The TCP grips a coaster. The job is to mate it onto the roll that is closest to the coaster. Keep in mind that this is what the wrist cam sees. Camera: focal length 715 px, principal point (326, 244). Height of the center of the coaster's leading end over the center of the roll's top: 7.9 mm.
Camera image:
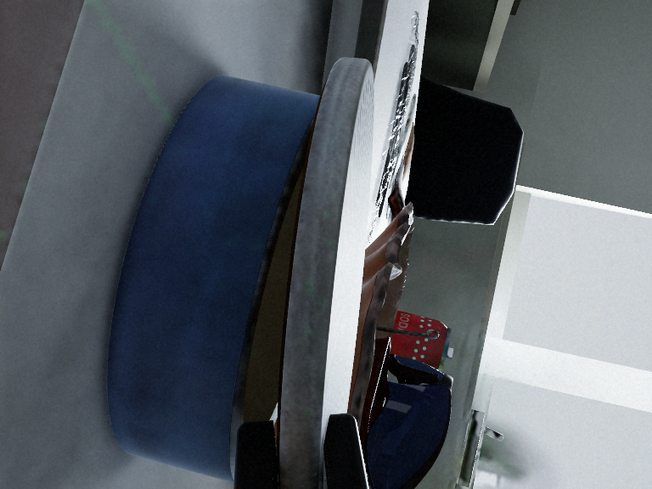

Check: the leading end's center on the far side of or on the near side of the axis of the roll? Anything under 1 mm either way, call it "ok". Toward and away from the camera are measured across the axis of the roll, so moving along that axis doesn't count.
Near side
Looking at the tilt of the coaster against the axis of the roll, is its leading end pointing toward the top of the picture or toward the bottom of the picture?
Down
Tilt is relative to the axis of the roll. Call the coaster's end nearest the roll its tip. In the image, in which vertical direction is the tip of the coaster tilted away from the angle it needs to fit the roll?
Down
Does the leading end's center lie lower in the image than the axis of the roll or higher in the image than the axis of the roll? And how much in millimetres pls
1.3 mm higher
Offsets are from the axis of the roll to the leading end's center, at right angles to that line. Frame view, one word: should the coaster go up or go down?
down
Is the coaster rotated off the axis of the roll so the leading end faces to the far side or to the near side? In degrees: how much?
0 degrees
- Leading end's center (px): (317, 289)
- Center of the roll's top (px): (292, 289)
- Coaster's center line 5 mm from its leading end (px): (339, 292)
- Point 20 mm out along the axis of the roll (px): (370, 308)
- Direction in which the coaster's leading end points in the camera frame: [-0.99, -0.10, 0.10]
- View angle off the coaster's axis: 84 degrees
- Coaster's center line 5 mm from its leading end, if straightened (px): (338, 295)
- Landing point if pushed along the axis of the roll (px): (283, 281)
